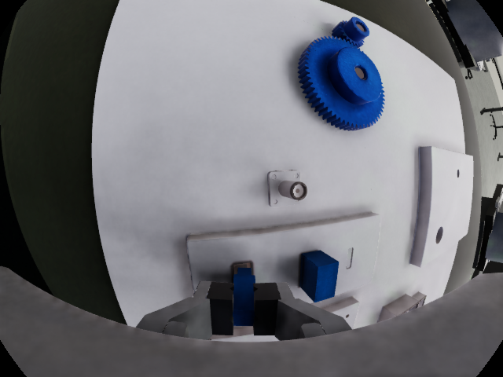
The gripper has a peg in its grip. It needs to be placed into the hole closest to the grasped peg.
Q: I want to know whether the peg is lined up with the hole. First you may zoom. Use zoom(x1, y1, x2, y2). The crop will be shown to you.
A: zoom(190, 240, 290, 340)
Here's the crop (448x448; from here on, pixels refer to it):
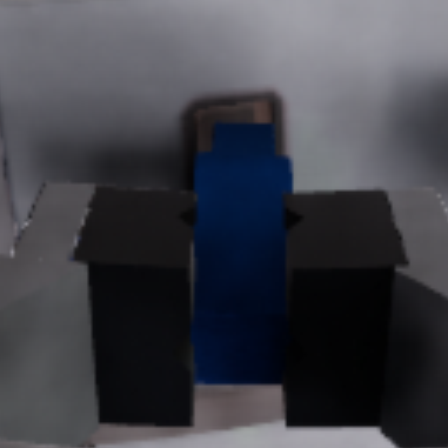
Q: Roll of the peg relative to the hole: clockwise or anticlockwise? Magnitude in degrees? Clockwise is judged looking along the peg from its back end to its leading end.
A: Clockwise, 3 degrees
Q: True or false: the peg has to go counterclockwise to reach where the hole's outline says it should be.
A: True.
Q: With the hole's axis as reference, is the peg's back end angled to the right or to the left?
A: Left
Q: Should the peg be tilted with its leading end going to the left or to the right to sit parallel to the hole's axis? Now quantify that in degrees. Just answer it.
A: Left, 12 degrees
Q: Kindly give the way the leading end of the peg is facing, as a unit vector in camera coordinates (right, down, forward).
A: [-0.03, -0.14, 0.99]
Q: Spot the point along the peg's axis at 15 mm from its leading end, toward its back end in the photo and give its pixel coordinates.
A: (243, 274)
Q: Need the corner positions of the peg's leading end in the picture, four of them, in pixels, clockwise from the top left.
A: (213, 121), (273, 122), (271, 250), (215, 249)
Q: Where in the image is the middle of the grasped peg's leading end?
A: (243, 189)
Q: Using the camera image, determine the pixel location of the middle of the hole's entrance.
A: (239, 183)
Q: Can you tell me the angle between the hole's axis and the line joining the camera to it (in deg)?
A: 33 degrees
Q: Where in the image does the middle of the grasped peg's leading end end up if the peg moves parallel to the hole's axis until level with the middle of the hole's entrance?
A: (241, 183)
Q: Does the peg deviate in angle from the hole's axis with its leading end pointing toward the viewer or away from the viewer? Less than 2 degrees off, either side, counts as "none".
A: none
